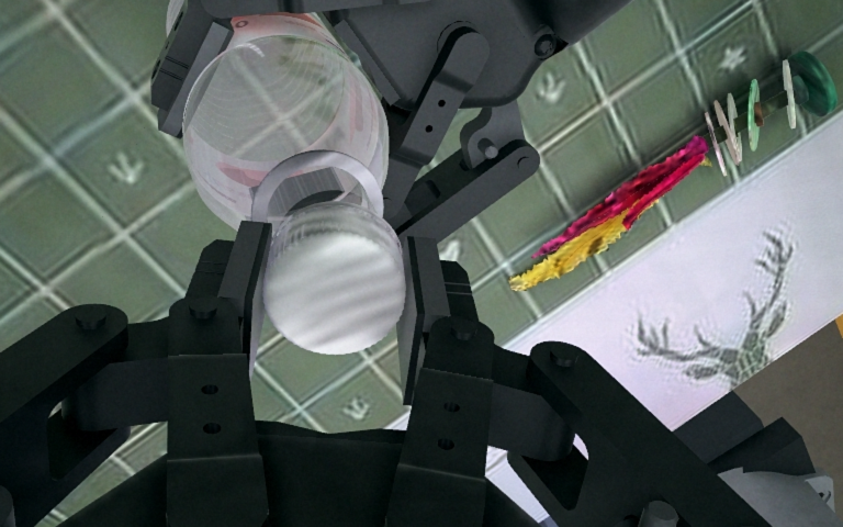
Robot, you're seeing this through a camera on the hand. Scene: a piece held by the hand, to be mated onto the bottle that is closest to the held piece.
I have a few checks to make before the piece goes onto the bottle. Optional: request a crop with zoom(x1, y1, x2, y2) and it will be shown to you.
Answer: zoom(180, 60, 480, 360)
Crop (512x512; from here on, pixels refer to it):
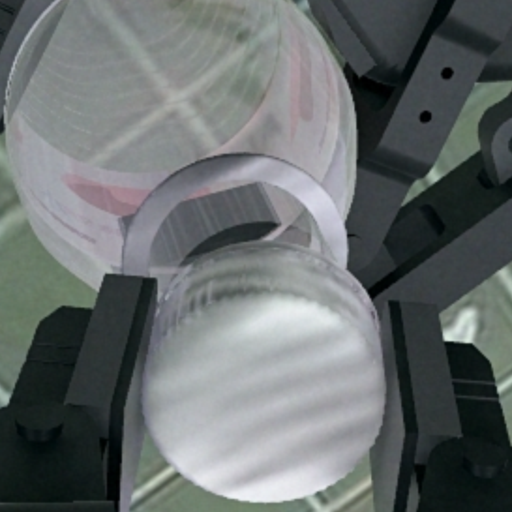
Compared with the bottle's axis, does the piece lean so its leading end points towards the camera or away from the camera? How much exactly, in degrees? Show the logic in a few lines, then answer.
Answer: Leading end at x=266, y=344
10 mm back along its center line: x=265, y=381
If it were straight, that would be at x=281, y=381
The difference has a component of 4.8 px towards the camera
At about 6.51 px/mm, that's 4.8 / 6.51 = 0.7 mm
Its back end leans asin(0.7 / 10) = 4° that way, so its leading end points away from the camera
Answer: away, 4°
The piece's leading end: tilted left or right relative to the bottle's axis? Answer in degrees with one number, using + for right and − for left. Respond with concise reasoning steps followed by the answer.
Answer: Leading end at x=266, y=344
10 mm back along its center line: x=265, y=381
If it were straight, that would be at x=281, y=381
The difference has a component of 15.6 px left
At about 7.72 px/mm, that's 15.6 / 7.72 = 2.0 mm
Its back end leans asin(2.0 / 10) = 12° that way, so its leading end points right
Answer: 12
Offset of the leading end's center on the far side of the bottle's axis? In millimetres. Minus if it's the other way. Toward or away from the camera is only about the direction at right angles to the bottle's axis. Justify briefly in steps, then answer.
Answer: Leading end at x=266, y=344, bottle at x=237, y=263
Gap along the axis ≈ 19.8 mm
Pushed straight on, it lands at x=240, y=281
Its miss has a component of 17.9 px away from the camera
Scale that way ≈ 6.07 px/mm
Offset = 17.9 / 6.07 = 2.9 mm
Answer: 2.9
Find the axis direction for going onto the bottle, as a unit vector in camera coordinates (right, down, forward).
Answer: [-0.28, -0.47, 0.84]
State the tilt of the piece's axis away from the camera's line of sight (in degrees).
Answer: 29°
